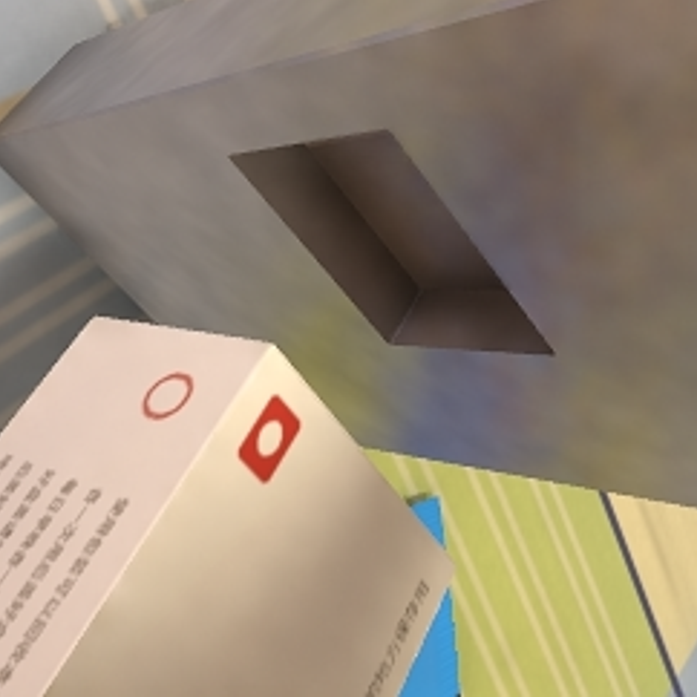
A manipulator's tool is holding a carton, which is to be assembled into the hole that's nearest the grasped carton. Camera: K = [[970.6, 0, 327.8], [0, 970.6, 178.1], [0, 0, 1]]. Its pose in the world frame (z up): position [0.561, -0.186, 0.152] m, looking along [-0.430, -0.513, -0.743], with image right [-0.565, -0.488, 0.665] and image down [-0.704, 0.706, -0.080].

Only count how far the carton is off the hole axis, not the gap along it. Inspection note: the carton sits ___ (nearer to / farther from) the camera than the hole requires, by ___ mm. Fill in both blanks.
Nearer to, 5.2 mm
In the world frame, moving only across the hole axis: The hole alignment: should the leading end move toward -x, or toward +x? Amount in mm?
-x, 3.0 mm
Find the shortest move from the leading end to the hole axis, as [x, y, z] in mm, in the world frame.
[-3.0, 0.0, -4.2]
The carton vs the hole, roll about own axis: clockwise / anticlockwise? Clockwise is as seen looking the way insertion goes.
Clockwise
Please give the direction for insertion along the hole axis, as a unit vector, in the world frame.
[0.00, -1.00, 0.00]
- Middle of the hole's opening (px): (388, 253)
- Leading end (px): (276, 438)
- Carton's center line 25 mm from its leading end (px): (129, 678)
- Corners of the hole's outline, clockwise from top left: (226, 155), (388, 128), (557, 356), (388, 344)
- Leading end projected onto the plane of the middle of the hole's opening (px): (400, 235)
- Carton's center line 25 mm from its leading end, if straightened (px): (129, 678)
